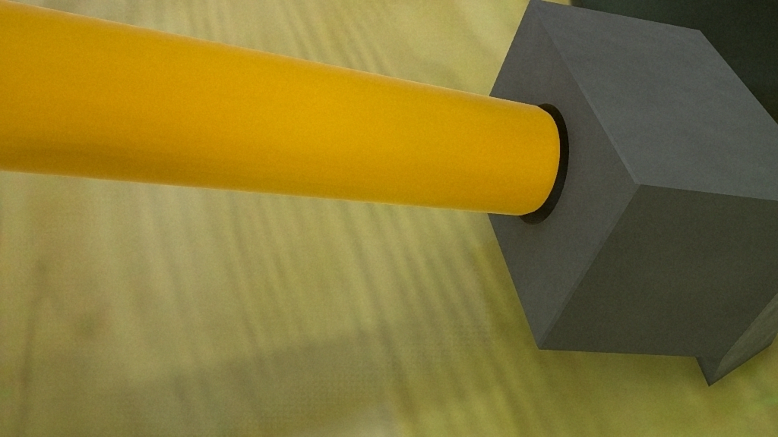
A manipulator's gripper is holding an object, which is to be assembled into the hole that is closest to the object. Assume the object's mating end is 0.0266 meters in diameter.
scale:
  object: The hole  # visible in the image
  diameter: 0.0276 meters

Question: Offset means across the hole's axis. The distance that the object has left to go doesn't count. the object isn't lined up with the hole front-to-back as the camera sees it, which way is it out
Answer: forward, toward the camera

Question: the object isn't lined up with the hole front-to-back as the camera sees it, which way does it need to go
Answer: back, away from the camera

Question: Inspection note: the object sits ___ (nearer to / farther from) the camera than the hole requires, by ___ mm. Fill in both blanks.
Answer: Nearer to, 2.5 mm
